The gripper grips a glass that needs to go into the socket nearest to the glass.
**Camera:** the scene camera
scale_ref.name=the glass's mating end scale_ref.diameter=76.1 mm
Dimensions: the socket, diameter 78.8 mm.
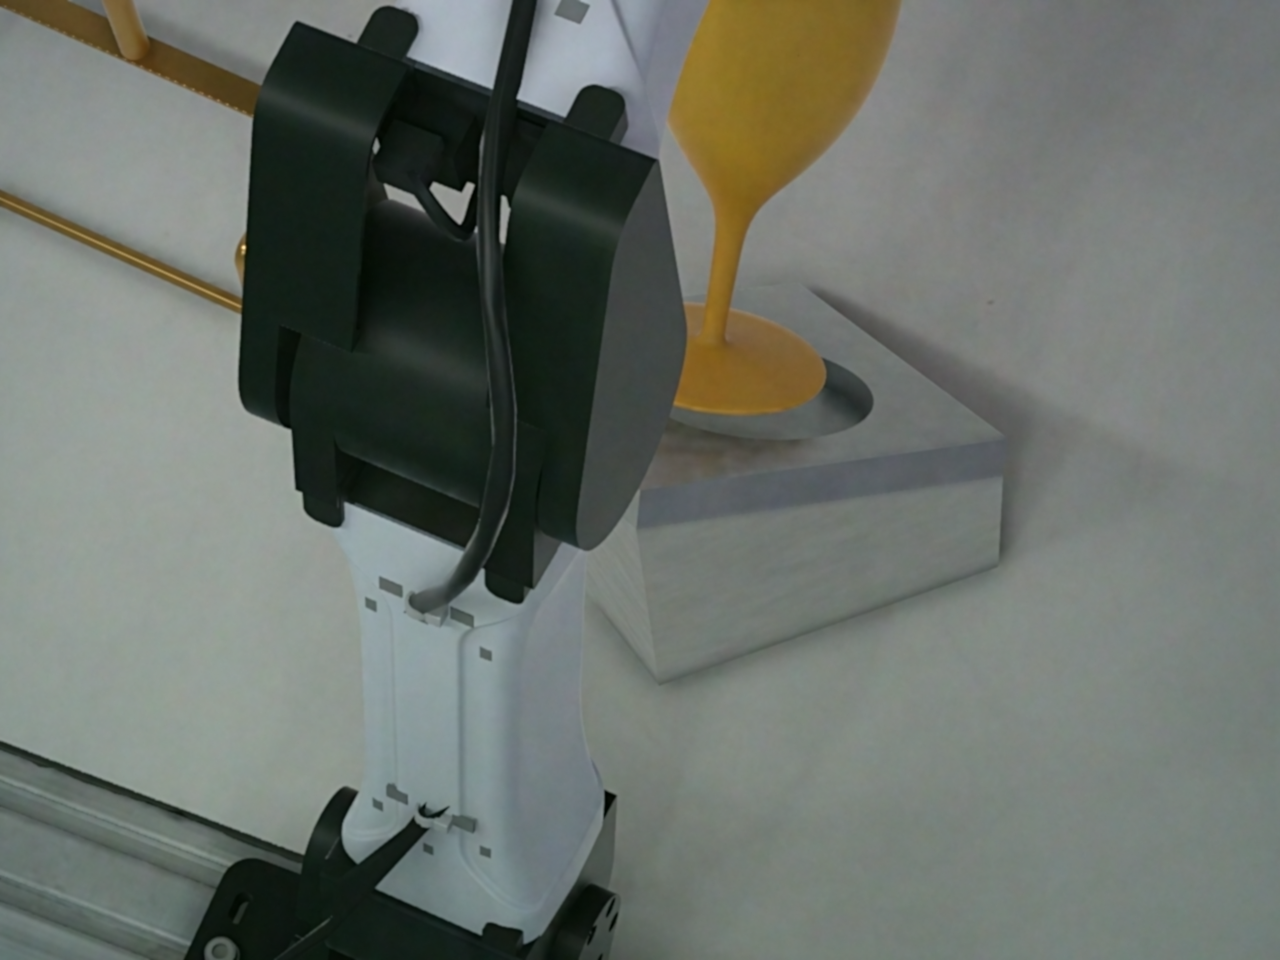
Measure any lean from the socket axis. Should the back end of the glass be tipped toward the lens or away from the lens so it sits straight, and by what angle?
Away from the lens, 3°

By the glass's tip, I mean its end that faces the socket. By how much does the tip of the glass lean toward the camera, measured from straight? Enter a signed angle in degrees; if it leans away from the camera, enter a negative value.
-3°

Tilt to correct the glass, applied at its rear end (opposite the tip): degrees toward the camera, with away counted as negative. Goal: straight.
-3°

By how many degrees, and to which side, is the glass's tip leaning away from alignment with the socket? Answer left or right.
3 degrees, left

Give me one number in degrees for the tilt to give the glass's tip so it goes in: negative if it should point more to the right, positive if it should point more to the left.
-3°

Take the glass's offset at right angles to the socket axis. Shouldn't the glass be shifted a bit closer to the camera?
No

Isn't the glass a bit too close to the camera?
Yes

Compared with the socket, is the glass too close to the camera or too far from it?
Too close

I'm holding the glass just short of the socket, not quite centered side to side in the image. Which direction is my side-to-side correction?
Rightward.

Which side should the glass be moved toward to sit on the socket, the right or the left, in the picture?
right
